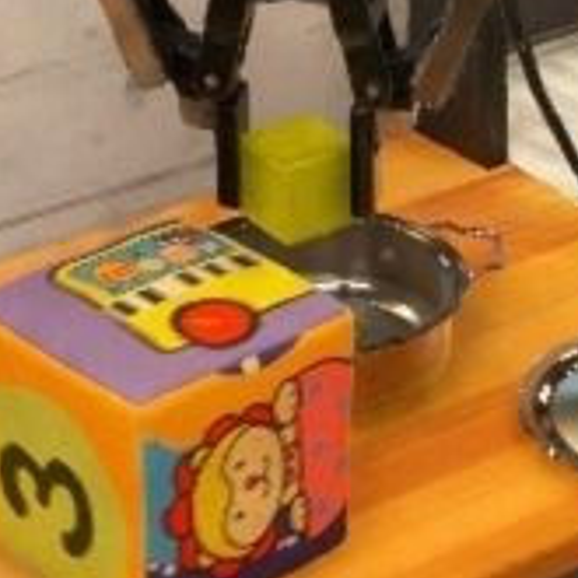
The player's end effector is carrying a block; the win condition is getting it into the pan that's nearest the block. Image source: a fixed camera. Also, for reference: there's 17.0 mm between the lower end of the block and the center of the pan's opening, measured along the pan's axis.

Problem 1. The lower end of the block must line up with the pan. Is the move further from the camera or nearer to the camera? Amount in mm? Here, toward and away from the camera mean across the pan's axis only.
Can't tell exactly from this view: somewhere between 10.0 mm nearer and 0.0 mm. I'd look again from closer, or from another side.

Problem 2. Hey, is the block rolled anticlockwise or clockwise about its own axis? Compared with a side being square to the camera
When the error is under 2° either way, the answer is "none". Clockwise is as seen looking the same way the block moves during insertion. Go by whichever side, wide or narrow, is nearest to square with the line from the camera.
Anticlockwise

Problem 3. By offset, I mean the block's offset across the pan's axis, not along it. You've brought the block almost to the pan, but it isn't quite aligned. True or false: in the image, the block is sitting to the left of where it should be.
True

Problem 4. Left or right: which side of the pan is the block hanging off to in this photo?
left
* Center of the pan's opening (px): (312, 276)
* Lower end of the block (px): (299, 219)
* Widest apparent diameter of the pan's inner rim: 299 px
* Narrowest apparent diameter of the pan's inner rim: 143 px
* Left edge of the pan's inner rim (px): (162, 279)
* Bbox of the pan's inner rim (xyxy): [162, 208, 462, 351]
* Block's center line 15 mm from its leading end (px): (298, 177)
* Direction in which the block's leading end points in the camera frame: [0.03, 0.91, 0.42]
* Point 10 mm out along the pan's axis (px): (312, 248)
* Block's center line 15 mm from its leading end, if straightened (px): (298, 177)
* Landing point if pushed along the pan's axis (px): (300, 265)
